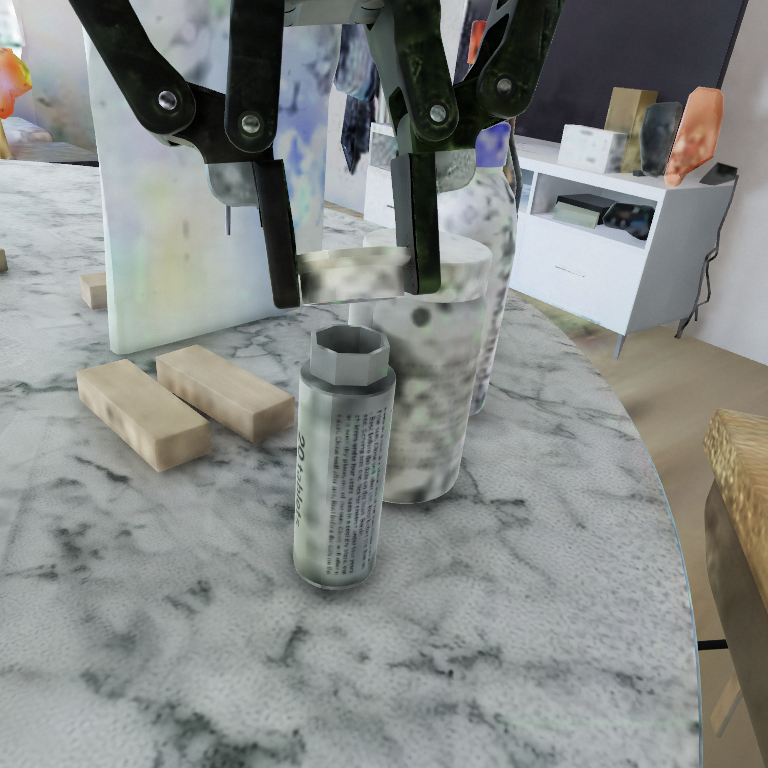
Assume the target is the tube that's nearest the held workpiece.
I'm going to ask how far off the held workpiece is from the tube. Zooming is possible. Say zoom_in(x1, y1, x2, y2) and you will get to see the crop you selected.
zoom_in(270, 230, 440, 400)
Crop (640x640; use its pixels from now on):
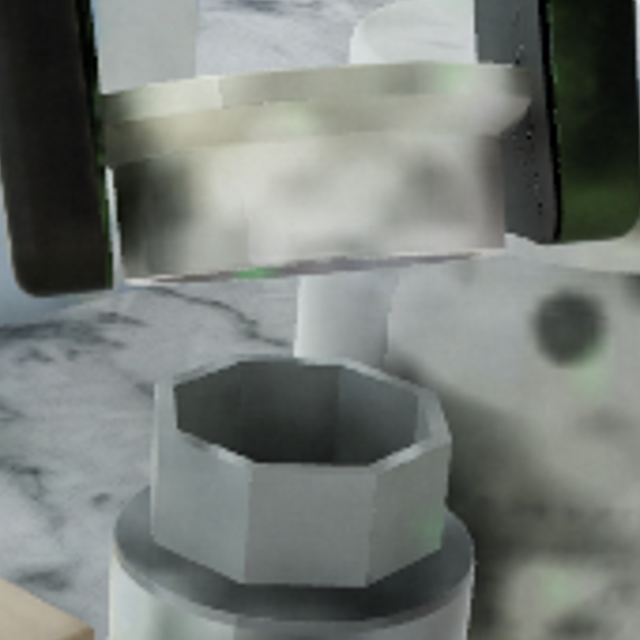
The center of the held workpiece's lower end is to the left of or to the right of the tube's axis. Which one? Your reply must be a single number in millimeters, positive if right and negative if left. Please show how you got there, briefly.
Leading end at [316, 270], tube at [301, 411]
Gap along the axis ≈ 11.3 mm
Pushed straight on, it lands at [306, 409]
Its miss has a component of 4.3 px right
Scale that way ≈ 13.09 px/mm
Offset = 4.3 / 13.09 = 0.3 mm
So: 0.3
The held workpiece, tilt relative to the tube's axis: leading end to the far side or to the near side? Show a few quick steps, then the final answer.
If it were straight, the held workpiece would be seen about 70° from end-on
It's seen about 92° from end-on
Its back end leans 92 - 70 = 22° to the far side, so its leading end points to the near side
So: near side
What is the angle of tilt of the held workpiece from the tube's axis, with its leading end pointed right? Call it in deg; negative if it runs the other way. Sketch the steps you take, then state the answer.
Leading end at [316, 270]
10 mm back along its center line: [305, 134]
If it were straight, that would be at [326, 140]
The difference has a component of 21.4 px left
At about 13.66 px/mm, that's 21.4 / 13.66 = 1.6 mm
Its back end leans asin(1.6 / 10) = 9° that way, so its leading end points right
So: 9
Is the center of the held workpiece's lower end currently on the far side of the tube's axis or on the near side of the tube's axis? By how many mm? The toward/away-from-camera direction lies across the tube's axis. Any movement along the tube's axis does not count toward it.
0.5 mm to the far side
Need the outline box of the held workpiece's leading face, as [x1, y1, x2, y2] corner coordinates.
[123, 252, 507, 286]
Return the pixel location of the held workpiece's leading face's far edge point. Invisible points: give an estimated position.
[327, 276]
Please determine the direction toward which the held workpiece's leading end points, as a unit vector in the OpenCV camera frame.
[0.08, 0.99, 0.09]
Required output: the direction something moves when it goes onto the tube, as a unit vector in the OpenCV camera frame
[-0.09, 0.88, 0.46]
